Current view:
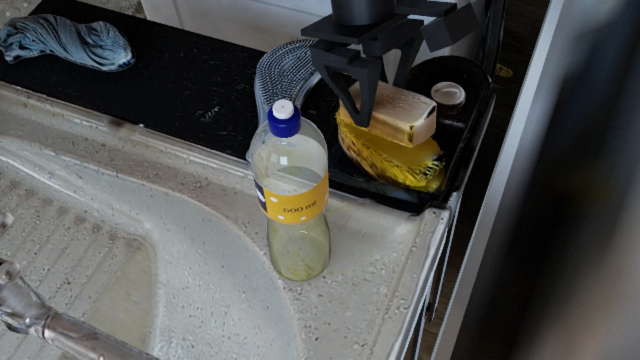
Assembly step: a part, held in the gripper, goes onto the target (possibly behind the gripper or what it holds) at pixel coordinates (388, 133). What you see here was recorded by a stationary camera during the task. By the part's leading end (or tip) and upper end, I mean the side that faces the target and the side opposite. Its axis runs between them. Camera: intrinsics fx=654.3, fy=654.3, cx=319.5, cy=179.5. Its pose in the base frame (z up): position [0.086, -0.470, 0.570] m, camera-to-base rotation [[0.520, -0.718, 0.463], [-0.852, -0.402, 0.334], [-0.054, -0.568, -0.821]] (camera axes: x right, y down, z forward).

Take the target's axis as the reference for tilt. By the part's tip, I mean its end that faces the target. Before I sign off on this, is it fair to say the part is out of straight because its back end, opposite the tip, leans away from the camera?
Yes

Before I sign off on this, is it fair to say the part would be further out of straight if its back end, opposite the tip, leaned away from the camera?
Yes

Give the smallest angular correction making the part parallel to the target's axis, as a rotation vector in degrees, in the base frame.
[9, -16, 0]

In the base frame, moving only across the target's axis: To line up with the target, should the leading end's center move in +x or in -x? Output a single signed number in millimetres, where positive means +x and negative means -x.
1.1

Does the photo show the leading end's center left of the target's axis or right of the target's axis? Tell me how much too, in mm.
Right, 0.1 mm

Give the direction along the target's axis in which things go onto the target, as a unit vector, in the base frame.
[0.00, 0.00, -1.00]
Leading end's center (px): (389, 123)
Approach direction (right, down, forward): [0.05, 0.57, 0.82]
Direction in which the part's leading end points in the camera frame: [0.04, 0.80, 0.60]
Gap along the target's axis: 16.8 mm
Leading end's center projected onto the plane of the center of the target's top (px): (388, 134)
